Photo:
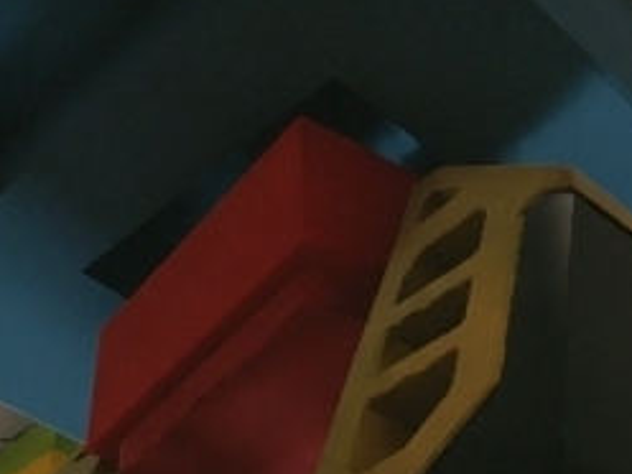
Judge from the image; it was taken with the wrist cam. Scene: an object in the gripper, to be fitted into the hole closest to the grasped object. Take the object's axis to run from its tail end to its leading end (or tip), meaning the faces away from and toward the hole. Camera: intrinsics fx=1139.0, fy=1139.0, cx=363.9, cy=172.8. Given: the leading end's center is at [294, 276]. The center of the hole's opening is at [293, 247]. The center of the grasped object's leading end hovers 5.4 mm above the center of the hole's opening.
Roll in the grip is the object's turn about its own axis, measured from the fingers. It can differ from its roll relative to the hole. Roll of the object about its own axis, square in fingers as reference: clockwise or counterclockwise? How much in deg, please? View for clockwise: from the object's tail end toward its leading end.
counterclockwise, 8°

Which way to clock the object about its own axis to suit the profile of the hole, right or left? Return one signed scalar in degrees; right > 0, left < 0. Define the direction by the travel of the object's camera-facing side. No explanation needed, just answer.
+8

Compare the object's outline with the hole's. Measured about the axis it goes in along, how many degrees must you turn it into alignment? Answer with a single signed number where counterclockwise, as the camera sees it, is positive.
-8 degrees

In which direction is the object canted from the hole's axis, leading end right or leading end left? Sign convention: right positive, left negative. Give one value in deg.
-4
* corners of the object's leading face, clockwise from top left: [300, 113], [504, 218], [289, 401], [98, 330]
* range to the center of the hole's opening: 15.5 cm
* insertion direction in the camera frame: [0.01, -0.70, 0.72]
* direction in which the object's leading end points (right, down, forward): [-0.07, -0.70, 0.71]
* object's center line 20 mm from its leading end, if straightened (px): [285, 404]
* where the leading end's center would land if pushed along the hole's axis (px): [296, 245]
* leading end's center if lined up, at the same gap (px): [291, 277]
